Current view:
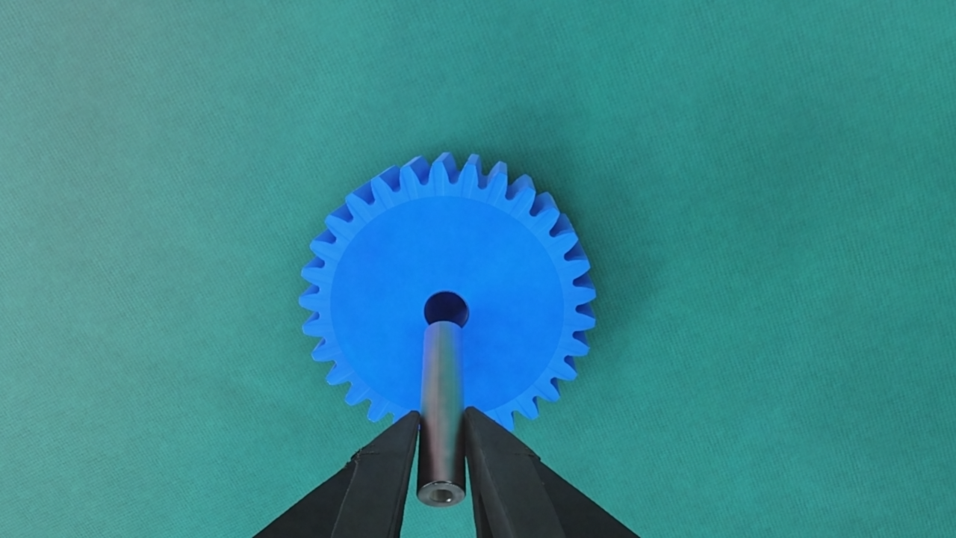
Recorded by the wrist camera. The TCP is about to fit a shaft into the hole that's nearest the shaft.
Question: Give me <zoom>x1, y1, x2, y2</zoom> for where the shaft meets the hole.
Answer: <zoom>360, 230, 620, 490</zoom>
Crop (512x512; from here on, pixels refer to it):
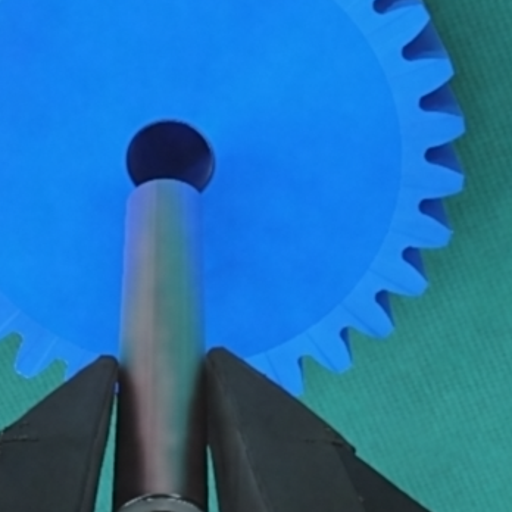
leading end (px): [165, 204]
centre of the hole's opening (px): [170, 161]
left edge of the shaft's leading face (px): [126, 199]
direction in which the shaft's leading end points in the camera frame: [-0.03, -0.65, 0.76]
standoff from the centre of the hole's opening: 12.9 mm
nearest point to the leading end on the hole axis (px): [162, 190]
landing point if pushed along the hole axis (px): [172, 174]
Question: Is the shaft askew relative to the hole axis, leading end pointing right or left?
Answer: left
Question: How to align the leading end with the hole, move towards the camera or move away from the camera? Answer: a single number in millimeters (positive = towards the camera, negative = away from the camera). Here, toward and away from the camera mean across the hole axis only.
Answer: +2.1
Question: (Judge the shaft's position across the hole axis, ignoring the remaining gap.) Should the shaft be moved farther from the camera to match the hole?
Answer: No
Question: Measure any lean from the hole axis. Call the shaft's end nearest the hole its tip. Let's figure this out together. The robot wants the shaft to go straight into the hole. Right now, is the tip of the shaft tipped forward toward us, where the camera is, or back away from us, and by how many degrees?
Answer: Forward toward us, 23.0 degrees.
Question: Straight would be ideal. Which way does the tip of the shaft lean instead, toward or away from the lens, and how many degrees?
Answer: Toward the lens, 23.0°
